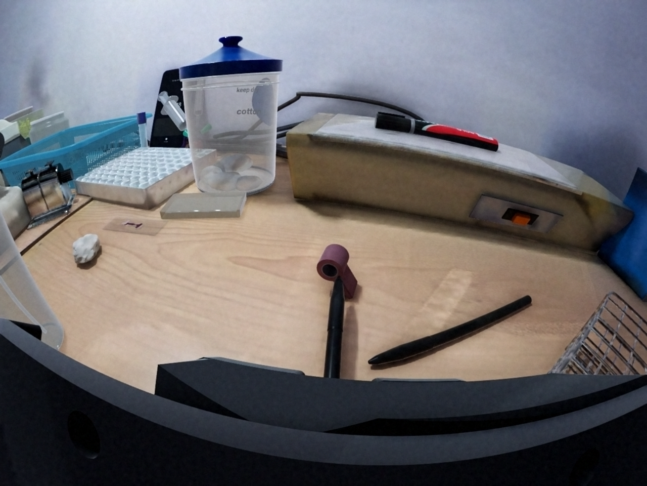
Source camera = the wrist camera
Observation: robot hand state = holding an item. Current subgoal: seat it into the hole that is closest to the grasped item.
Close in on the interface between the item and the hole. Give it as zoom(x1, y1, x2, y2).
zoom(290, 220, 390, 320)
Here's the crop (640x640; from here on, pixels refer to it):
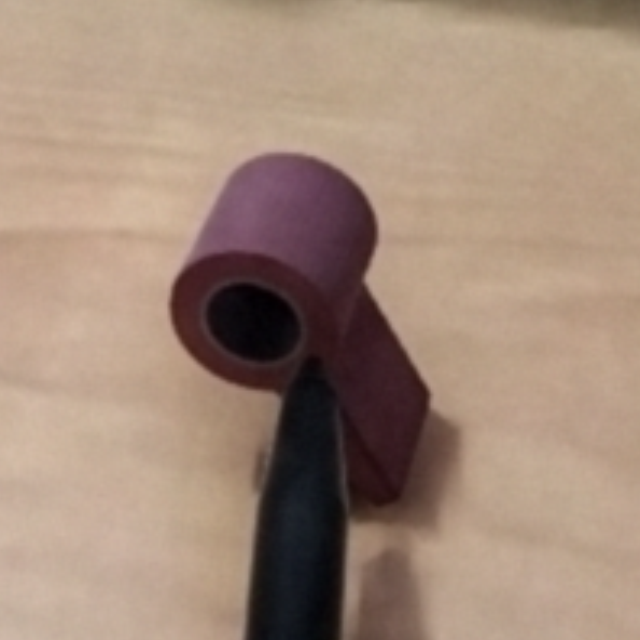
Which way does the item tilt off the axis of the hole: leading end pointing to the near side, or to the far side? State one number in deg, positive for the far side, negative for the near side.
0
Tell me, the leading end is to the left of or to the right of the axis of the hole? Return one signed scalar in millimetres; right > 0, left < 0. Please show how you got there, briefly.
Leading end at [312, 360], hole at [252, 323]
Gap along the axis ≈ 2.1 mm
Pushed straight in, it lands at [317, 347]
Its miss has a component of 69.0 px right
Scale that way ≈ 10.38 px/mm
Offset = 69.0 / 10.38 = 6.6 mm
Answer: 6.6
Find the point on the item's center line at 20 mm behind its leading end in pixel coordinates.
[303, 518]
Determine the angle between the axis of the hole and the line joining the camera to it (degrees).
41
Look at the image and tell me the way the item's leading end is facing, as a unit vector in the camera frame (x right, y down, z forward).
[0.08, -0.60, 0.79]
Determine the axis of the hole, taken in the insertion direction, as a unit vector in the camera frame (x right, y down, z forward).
[0.28, -0.53, 0.80]
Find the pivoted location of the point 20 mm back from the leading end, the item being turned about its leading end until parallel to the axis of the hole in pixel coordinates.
[257, 503]
